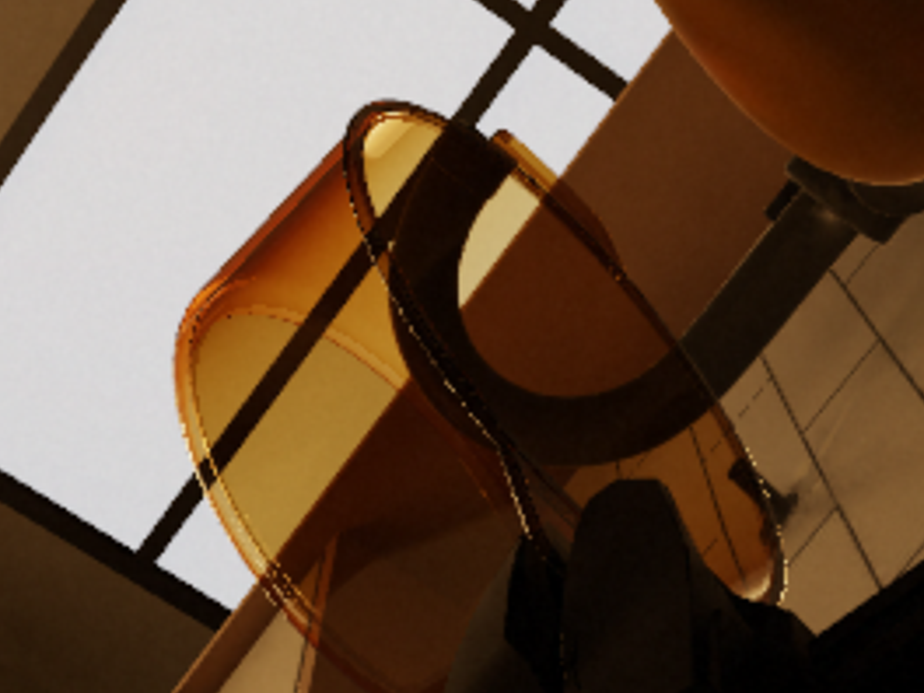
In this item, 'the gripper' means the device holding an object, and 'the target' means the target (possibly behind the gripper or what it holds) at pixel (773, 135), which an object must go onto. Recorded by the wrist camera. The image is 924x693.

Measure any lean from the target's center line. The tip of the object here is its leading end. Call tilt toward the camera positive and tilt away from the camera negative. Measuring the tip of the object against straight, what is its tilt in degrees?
+4°
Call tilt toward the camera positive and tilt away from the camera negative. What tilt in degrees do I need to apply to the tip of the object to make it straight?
-4°
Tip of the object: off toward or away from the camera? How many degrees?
Toward, 4°
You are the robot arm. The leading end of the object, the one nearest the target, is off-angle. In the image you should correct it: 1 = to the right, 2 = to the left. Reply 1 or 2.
2
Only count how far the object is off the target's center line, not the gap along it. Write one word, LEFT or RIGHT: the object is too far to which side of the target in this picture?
LEFT
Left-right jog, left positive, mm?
-3.3 mm
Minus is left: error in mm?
-3.3 mm
